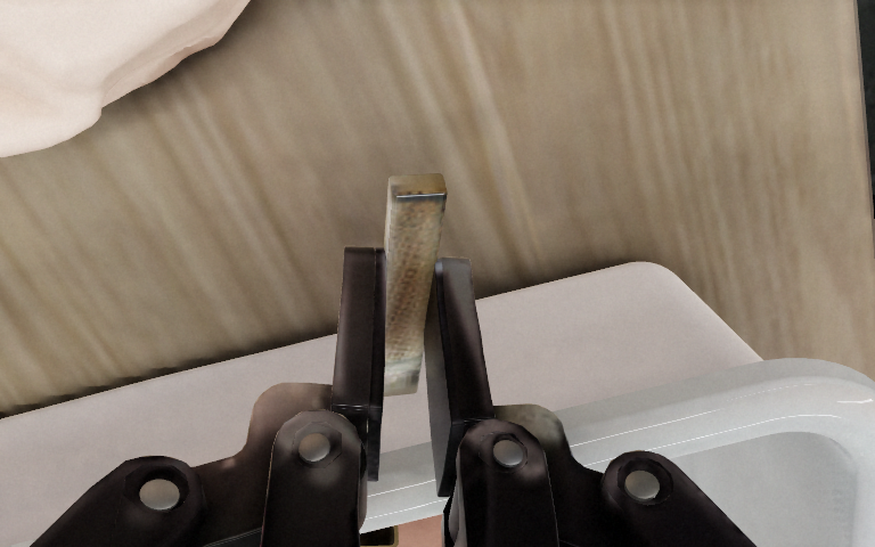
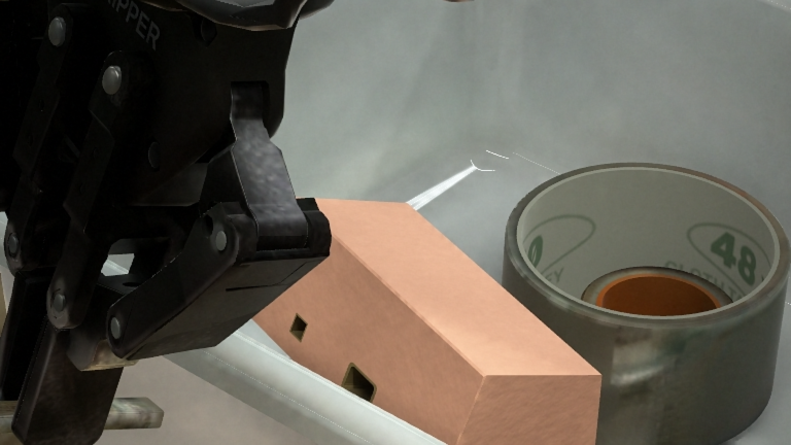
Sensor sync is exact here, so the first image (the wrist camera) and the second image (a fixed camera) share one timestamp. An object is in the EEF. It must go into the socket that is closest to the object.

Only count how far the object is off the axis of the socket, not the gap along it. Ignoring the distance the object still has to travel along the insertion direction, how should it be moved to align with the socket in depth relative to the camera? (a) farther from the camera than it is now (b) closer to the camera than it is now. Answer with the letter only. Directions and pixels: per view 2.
b
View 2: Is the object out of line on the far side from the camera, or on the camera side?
On the far side from the camera, 7 mm.
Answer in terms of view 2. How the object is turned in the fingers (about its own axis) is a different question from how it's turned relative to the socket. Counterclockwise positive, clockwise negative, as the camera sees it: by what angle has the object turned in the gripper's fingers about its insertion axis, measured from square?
9°
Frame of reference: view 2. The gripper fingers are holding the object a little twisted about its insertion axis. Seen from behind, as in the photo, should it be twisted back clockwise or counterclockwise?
Clockwise
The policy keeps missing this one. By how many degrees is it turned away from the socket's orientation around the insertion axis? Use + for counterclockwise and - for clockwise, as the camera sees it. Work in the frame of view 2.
7°
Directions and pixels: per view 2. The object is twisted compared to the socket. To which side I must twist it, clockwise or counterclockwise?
Clockwise
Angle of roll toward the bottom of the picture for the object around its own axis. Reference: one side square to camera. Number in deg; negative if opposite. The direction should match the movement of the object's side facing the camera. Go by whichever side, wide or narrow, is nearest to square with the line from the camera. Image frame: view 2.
27
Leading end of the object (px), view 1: (395,386)
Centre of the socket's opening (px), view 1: (373,532)
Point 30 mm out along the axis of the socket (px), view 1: (378,485)
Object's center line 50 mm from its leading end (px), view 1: (413,227)
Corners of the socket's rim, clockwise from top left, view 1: (352,520), (393,519), (394,545), (352,546)
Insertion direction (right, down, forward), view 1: [-0.10, 0.64, 0.76]
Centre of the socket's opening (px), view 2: (358,387)
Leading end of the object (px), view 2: (154,412)
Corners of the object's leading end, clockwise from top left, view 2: (147,395), (165,411), (161,429), (142,413)
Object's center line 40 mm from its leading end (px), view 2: (17,416)
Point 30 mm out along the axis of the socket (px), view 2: (268,387)
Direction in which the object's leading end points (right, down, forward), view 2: [0.77, 0.02, 0.64]
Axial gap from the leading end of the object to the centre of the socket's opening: 61 mm
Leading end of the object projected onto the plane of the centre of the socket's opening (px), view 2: (342,409)
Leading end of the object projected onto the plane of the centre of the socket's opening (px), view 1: (382,501)
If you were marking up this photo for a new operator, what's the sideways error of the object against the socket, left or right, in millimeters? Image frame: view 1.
Right, 2 mm
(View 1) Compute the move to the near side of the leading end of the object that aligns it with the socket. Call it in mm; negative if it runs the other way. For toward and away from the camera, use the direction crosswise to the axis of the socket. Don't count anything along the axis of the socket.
9
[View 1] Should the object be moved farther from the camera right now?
No
